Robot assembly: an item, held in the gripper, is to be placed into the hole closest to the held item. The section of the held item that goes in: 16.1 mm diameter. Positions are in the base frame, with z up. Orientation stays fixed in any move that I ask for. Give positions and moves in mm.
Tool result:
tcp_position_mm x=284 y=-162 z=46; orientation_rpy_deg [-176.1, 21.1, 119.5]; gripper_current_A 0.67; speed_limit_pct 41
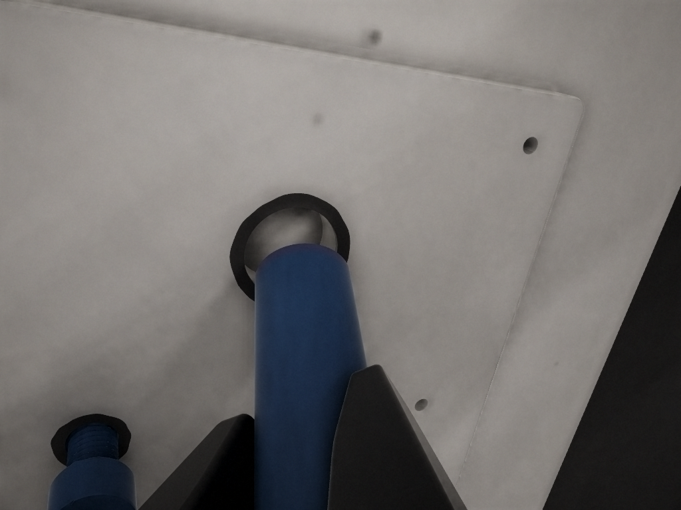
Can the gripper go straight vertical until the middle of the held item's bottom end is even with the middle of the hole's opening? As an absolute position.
x=284 y=-162 z=40
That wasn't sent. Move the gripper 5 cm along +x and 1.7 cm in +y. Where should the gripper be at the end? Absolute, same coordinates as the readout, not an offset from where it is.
x=334 y=-145 z=46
